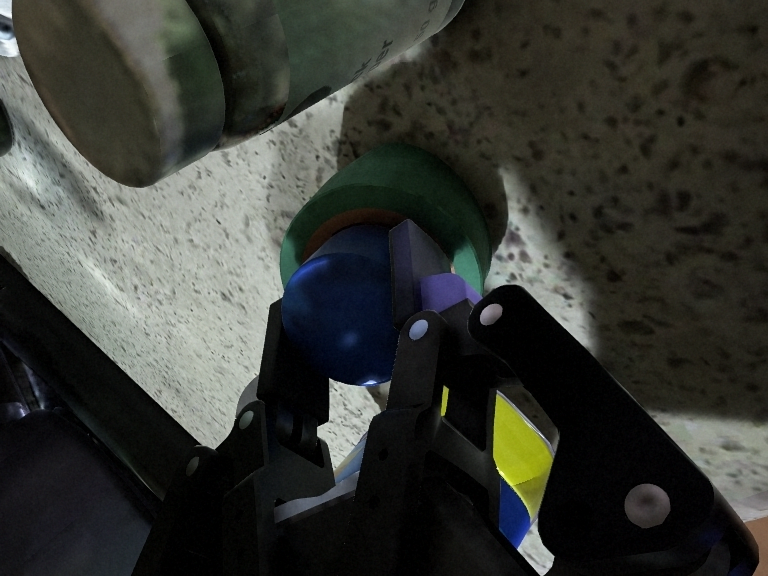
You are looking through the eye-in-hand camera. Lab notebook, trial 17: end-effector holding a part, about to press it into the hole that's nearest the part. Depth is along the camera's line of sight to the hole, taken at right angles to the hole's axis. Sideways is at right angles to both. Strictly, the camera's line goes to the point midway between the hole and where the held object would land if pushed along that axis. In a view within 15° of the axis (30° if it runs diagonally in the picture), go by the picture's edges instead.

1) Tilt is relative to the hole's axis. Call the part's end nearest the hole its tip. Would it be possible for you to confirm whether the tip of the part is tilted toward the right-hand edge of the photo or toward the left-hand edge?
It is tilted toward the right-hand edge.
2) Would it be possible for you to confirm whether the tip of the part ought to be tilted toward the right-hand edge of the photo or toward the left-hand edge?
It ought to be tilted toward the left-hand edge.
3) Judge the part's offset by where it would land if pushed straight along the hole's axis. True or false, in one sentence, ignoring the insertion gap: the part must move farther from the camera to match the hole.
True, it must move farther from the camera.
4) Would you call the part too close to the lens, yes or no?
Yes
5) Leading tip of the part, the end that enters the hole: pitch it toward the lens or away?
Toward the lens
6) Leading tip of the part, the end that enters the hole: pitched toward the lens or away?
Away
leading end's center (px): (375, 286)
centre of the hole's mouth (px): (377, 283)
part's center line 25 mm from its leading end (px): (351, 321)
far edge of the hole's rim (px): (354, 331)
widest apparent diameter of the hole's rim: 132 px
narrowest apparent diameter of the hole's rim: 112 px
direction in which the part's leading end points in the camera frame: [0.27, -0.40, 0.88]
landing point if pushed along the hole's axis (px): (378, 281)
